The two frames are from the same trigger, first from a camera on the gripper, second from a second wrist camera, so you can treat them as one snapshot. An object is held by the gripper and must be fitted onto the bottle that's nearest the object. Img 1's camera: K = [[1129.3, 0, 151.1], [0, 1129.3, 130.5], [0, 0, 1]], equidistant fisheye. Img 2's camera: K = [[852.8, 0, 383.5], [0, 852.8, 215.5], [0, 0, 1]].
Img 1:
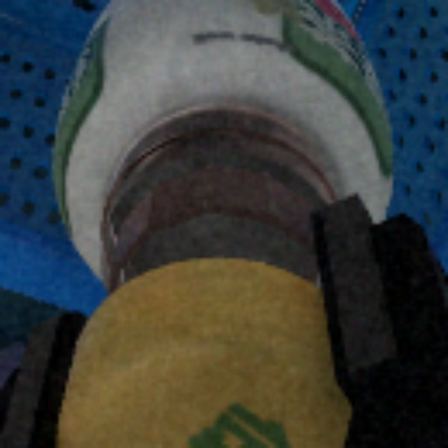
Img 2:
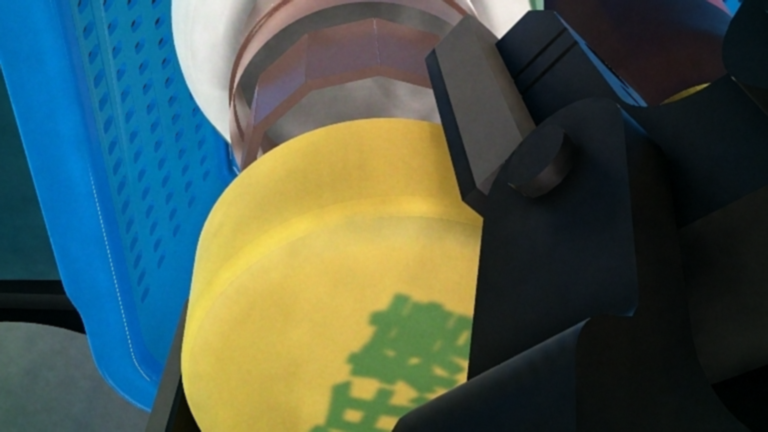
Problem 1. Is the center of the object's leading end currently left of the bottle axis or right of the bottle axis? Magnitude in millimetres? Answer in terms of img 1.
Right, 0.2 mm

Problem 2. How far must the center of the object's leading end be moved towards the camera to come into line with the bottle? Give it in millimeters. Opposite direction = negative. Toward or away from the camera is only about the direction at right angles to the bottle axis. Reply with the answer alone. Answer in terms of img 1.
0.6

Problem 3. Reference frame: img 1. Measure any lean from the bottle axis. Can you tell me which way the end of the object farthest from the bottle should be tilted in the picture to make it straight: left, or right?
Right

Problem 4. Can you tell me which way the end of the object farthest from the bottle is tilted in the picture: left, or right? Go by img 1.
Left

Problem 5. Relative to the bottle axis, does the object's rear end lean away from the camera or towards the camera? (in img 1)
Away

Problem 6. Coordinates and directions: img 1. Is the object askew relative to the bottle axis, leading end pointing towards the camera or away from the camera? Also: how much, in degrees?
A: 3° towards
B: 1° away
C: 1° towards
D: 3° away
A
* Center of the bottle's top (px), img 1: (221, 307)
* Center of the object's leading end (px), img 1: (221, 382)
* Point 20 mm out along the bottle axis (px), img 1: (220, 386)
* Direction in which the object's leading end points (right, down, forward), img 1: [0.10, -0.43, 0.90]
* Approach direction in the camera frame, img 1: [0.06, -0.39, 0.92]
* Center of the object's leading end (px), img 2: (379, 278)
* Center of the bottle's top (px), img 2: (374, 186)
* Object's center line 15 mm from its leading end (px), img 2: (391, 373)
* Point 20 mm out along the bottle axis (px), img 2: (383, 290)
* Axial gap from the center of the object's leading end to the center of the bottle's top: 18.4 mm
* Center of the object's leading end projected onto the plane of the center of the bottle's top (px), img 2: (371, 184)
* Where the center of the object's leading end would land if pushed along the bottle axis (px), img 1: (222, 311)

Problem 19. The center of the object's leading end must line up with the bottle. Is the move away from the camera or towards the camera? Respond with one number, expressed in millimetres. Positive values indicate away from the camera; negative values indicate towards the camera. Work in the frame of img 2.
0.5

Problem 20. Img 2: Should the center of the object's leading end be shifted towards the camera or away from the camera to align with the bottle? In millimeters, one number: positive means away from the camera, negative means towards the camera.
0.5
